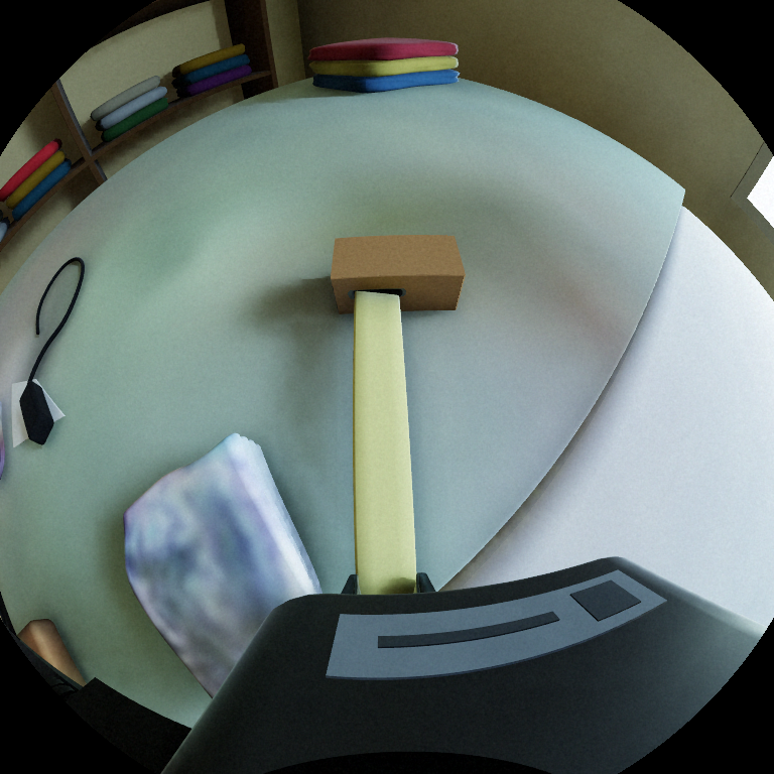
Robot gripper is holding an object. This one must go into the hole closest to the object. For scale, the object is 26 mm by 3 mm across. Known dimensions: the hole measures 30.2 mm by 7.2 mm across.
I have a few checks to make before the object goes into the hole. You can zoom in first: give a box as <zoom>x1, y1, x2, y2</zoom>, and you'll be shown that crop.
<zoom>300, 250, 480, 430</zoom>
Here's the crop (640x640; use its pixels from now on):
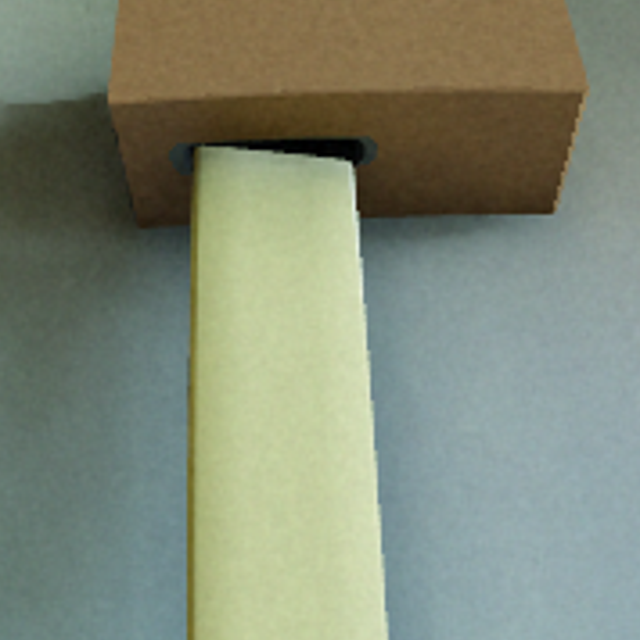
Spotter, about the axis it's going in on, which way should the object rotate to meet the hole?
Counterclockwise
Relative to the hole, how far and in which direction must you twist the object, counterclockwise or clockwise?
Twist it 12° counterclockwise.
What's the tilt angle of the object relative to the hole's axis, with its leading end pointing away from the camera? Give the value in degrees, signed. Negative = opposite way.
0
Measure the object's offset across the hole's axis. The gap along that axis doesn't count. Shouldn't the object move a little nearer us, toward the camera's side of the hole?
No
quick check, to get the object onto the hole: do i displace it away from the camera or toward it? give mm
away from the camera, 2 mm
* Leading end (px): [273, 158]
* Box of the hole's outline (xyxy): [180, 137, 365, 172]
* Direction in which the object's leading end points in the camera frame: [-0.04, -0.91, 0.41]
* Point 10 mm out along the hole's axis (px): [274, 200]
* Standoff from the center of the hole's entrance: 2 mm
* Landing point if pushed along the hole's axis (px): [273, 147]
